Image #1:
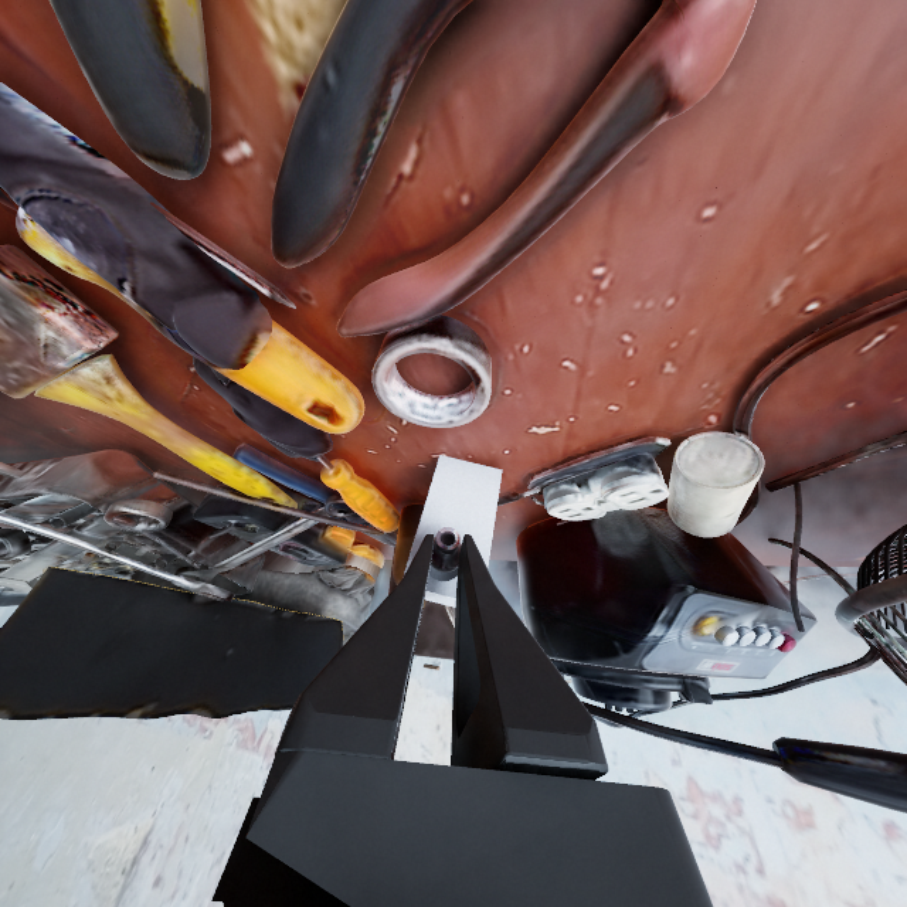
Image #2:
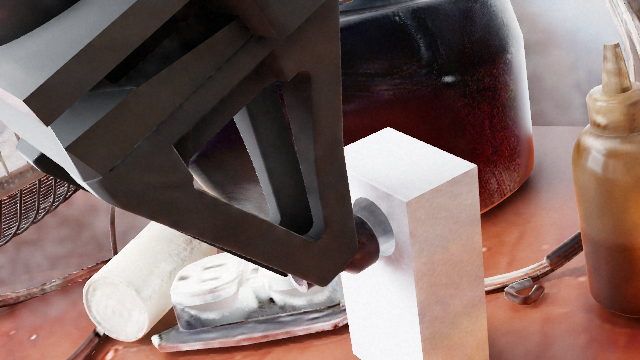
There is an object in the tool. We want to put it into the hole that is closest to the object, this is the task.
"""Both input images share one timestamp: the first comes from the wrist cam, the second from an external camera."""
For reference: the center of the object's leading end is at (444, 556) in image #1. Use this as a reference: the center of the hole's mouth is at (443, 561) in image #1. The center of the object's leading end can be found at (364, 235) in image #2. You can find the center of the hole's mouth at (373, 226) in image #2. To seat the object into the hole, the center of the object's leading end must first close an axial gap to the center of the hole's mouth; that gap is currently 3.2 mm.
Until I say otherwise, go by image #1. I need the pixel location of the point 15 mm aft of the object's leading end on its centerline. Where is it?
(447, 546)

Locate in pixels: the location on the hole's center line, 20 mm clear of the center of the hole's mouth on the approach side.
(446, 549)

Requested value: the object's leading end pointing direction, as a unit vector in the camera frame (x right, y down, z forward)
[-0.10, 0.58, 0.81]

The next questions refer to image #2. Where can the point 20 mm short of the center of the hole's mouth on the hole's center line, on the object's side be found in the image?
(316, 255)

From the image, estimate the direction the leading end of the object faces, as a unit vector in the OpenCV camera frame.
[0.80, -0.41, 0.44]

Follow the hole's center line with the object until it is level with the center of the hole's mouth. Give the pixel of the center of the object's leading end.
(373, 231)

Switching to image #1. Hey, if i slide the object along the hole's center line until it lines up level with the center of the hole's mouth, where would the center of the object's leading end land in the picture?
(444, 558)

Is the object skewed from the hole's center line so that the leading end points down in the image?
yes

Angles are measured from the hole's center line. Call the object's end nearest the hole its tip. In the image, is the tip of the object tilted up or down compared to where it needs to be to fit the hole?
down

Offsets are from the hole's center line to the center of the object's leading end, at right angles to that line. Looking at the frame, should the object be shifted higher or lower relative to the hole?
Lower

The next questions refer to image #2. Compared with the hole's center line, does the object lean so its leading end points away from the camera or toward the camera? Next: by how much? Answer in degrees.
1° toward

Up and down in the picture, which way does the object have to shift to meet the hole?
Up

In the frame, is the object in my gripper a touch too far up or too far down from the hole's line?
down
